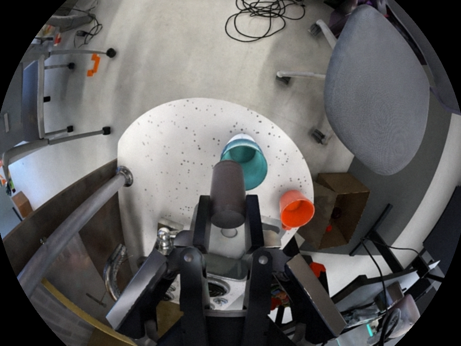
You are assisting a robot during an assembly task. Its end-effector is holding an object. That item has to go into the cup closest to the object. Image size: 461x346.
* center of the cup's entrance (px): (243, 169)

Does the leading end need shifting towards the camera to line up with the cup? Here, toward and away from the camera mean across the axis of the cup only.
no
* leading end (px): (227, 169)
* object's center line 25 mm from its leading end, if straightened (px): (225, 182)
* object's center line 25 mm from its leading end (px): (227, 189)
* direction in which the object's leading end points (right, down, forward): [-0.01, -0.66, 0.75]

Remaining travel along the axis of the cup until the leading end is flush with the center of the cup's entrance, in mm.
Unclear at this size: about 0 to 13 mm. A closer look would settle it.

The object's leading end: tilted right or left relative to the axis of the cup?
left

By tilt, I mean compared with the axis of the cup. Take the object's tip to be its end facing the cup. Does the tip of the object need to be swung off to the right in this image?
Yes.
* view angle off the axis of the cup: 22.6°
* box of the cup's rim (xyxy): [219, 146, 266, 189]
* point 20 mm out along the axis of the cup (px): (243, 178)

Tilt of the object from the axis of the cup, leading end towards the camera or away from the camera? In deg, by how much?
16.9° towards

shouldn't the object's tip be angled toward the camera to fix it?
no
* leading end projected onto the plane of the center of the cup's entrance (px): (228, 165)
